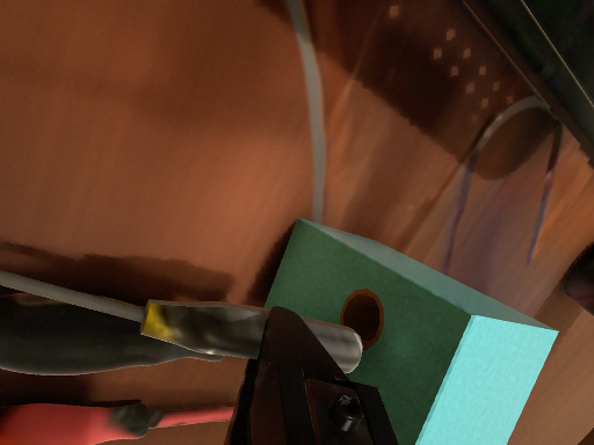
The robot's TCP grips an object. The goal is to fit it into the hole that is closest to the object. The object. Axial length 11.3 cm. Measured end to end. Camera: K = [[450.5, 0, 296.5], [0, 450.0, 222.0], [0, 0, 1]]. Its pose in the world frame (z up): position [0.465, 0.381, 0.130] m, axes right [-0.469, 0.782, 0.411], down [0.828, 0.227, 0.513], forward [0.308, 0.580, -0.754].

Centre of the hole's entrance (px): [360, 319]
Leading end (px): [353, 352]
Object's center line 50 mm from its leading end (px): [170, 315]
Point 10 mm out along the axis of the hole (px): [336, 315]
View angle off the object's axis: 57°
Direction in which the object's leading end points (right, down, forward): [0.88, 0.28, 0.38]
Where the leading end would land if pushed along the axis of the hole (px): [374, 353]

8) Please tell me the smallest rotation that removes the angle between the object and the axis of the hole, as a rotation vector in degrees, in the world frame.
[-12, 0, -4]

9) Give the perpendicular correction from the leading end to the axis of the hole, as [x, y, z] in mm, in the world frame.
[-3.3, 0.0, -10.8]

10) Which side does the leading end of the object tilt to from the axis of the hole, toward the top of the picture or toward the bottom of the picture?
Down

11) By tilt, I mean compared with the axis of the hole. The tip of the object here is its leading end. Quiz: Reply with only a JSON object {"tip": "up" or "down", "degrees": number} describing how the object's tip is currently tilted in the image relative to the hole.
{"tip": "down", "degrees": 5}

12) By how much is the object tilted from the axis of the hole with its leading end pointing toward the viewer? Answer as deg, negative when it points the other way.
12

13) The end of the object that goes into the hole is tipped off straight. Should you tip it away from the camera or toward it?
away

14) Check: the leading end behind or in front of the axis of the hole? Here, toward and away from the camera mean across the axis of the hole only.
In front

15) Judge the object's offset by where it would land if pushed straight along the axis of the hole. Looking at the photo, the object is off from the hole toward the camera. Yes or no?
Yes

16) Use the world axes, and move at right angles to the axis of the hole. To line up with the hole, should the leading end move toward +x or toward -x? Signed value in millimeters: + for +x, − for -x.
-3.3
